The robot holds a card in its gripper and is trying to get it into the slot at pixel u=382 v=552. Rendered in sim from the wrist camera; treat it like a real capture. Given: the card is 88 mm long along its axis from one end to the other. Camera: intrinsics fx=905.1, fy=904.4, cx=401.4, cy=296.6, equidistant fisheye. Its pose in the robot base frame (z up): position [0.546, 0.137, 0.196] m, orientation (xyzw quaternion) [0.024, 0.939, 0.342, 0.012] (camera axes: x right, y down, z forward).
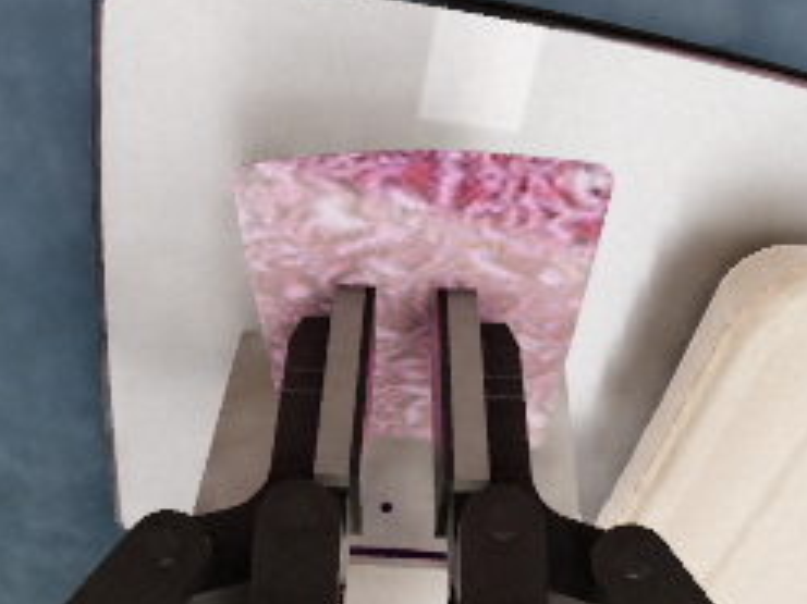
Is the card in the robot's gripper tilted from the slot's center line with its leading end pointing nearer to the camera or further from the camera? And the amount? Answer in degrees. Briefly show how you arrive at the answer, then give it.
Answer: If it were straight, the card would be seen about 41° from end-on
It's seen about 28° from end-on
Its rear end leans 41 - 28 = 13° nearer to the camera, so its leading end points further from the camera
Final answer: further, 13 deg
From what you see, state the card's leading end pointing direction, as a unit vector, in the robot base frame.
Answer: [0.06, 0.97, -0.23]
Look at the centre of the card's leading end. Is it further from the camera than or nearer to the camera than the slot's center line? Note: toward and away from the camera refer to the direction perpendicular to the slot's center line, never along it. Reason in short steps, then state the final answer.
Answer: Leading end at (413, 439), slot at (382, 552)
Gap along the axis ≈ 21.1 mm
Pushed straight in, it lands at (411, 497)
Its miss has a component of 55.9 px further from the camera
Scale that way ≈ 3.44 px/mm
Offset = 55.9 / 3.44 = 16.2 mm
Final answer: further
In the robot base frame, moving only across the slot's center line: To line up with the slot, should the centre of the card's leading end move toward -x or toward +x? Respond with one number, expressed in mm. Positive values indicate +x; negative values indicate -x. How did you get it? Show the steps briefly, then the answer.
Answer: Move to the right ≈ -6.5 mm, along [-1.00, 0.07, 0.01]
Move further from the camera ≈ -16.2 mm, along [-0.01, 0.00, -1.00]
x: -6.5 × -1.0 + -16.2 × -0.01 = 6.7 mm
Final answer: 6.7
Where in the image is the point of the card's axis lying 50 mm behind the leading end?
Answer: (418, 308)
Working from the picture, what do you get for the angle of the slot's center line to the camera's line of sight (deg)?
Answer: 34 deg
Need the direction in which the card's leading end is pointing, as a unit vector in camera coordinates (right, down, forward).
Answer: [-0.01, 0.60, 0.80]
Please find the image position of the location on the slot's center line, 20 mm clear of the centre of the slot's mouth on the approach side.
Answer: (382, 500)
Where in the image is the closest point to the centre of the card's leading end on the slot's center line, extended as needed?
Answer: (382, 497)
